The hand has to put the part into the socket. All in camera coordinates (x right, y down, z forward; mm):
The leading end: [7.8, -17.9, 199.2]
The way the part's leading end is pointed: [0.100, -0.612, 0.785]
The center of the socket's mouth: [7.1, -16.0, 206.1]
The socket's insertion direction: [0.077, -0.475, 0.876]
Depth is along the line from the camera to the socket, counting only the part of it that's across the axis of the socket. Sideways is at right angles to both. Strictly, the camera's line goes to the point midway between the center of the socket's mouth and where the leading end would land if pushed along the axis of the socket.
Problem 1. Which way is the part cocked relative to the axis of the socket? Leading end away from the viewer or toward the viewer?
Toward
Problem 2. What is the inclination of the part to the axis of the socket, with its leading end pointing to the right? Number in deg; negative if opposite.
+0.6
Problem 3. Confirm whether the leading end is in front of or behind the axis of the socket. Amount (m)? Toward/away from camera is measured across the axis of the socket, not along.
In front, 0.0051 m
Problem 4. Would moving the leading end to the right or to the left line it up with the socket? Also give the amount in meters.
Left, 0.0006 m
